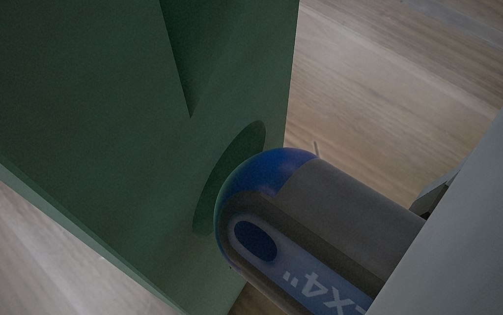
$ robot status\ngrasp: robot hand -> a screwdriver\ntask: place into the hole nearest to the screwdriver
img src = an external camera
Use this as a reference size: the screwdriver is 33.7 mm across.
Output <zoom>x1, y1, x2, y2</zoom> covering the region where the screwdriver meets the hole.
<zoom>140, 50, 390, 300</zoom>
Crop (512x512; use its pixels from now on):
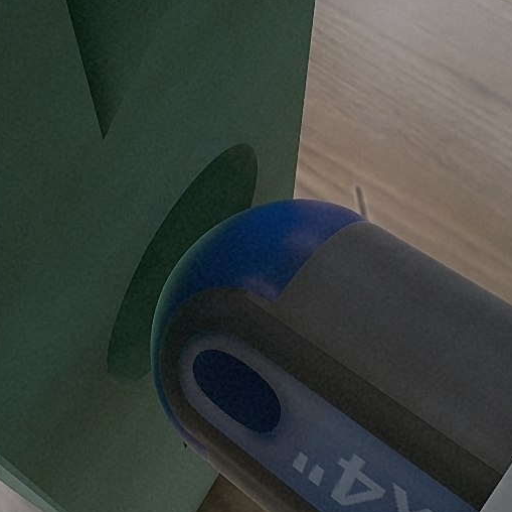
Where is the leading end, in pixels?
(196, 274)
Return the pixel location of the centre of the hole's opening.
(188, 266)
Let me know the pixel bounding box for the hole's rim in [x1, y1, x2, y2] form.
[107, 143, 257, 385]
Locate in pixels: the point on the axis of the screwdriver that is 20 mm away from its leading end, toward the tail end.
(323, 363)
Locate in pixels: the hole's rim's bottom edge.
(121, 386)
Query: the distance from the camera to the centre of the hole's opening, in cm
10.2 cm
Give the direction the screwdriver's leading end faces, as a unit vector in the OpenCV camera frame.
[-0.75, -0.49, 0.44]
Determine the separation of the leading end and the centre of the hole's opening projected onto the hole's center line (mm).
2
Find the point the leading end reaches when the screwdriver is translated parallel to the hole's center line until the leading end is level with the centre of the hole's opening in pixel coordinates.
(185, 267)
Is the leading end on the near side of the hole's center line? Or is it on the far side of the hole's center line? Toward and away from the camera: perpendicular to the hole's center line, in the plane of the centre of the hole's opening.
Near side
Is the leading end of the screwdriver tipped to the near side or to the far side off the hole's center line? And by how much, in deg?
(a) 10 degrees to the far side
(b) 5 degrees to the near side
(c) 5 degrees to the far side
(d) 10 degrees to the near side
a
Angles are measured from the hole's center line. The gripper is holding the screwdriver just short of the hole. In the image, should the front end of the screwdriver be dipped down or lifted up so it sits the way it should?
down
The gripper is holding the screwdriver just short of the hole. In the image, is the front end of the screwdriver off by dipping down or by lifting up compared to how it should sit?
up
